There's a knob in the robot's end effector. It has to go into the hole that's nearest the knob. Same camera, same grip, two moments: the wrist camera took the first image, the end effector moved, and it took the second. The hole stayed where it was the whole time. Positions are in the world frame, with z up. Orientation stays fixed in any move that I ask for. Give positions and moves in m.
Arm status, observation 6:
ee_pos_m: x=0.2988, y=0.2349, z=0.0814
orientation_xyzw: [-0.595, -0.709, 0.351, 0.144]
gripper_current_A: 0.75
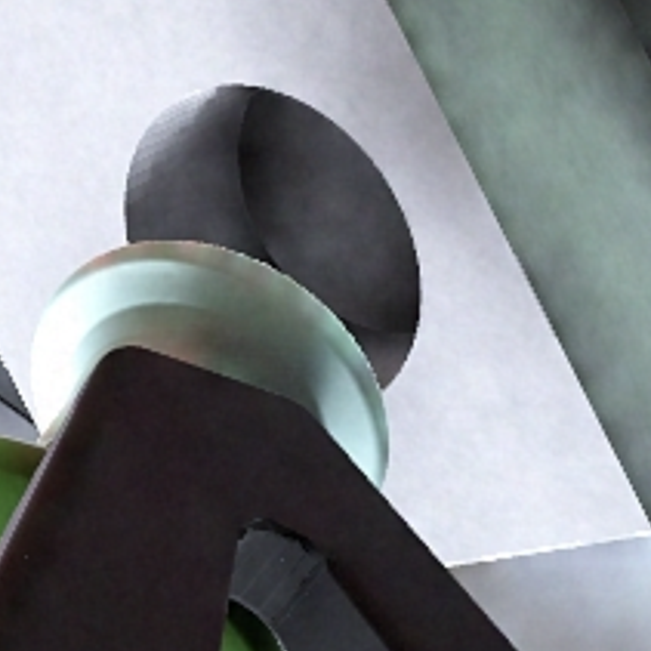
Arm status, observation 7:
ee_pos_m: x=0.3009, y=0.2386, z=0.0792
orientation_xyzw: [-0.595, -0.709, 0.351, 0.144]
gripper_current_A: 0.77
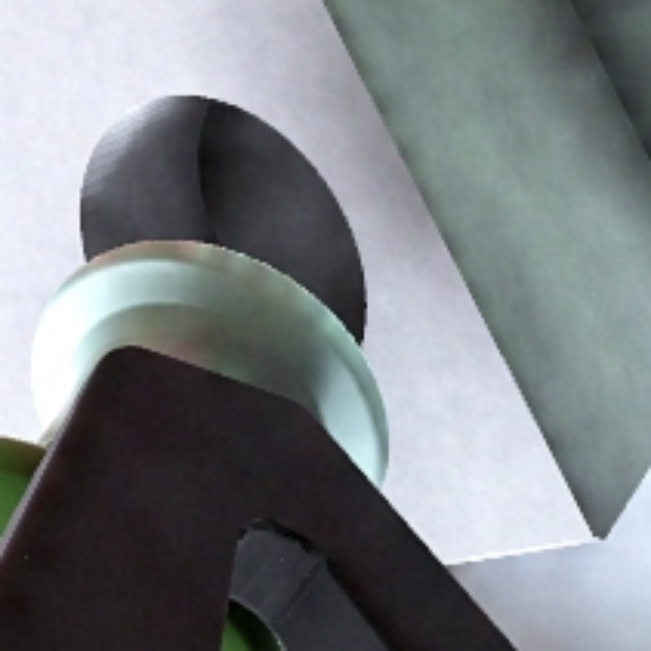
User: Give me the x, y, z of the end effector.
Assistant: x=0.3009, y=0.2386, z=0.0792
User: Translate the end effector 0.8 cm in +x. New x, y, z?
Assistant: x=0.3089, y=0.2386, z=0.0792
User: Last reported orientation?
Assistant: [-0.595, -0.709, 0.351, 0.144]
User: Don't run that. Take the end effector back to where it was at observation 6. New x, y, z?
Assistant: x=0.2988, y=0.2349, z=0.0814
